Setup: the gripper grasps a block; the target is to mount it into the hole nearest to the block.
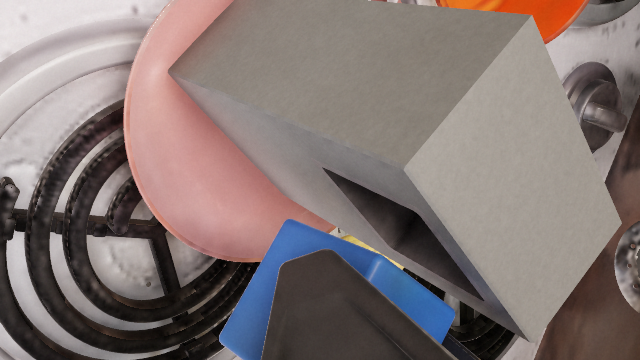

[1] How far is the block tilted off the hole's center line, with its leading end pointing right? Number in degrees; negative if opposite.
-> -11
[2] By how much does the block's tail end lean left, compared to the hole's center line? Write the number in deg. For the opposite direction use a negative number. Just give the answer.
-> -11
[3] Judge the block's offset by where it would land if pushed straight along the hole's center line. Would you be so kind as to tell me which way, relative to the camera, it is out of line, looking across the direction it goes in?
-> Toward the camera
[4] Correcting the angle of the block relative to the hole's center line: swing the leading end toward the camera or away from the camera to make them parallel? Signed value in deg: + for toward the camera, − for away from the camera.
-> -1
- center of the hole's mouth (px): (401, 233)
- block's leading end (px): (371, 263)
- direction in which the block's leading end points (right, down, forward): [0.48, -0.85, 0.19]
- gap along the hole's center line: 0.009 m
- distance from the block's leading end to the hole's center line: 0.002 m
